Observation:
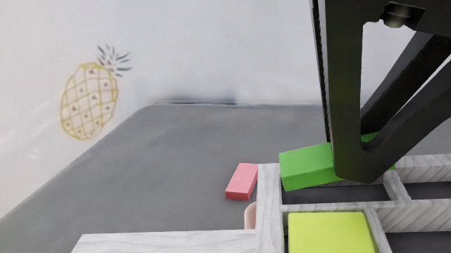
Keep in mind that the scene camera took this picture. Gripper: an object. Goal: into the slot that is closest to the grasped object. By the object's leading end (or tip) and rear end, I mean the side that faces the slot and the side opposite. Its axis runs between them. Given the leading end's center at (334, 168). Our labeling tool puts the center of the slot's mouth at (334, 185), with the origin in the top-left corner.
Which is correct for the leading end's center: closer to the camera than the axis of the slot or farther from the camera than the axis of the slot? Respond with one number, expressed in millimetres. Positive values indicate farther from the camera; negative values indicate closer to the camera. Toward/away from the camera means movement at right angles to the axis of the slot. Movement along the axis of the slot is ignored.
0.3

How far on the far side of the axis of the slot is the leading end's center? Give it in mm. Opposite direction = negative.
0.3

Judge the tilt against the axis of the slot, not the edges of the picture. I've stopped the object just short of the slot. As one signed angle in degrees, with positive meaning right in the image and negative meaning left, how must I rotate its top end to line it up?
10°

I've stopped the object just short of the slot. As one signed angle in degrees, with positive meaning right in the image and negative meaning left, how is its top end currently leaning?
-10°

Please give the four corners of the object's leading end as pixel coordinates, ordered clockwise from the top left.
(282, 166), (381, 144), (396, 169), (285, 192)

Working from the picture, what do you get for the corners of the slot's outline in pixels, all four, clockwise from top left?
(279, 174), (384, 169), (400, 199), (280, 204)

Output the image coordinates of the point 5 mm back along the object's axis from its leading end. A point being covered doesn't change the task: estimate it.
(332, 158)

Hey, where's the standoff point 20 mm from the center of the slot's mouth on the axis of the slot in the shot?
(334, 144)

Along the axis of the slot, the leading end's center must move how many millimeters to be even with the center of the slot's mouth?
8.7 mm

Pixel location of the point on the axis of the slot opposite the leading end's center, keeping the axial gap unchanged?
(334, 168)

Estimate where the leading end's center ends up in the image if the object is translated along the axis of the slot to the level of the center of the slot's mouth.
(334, 185)
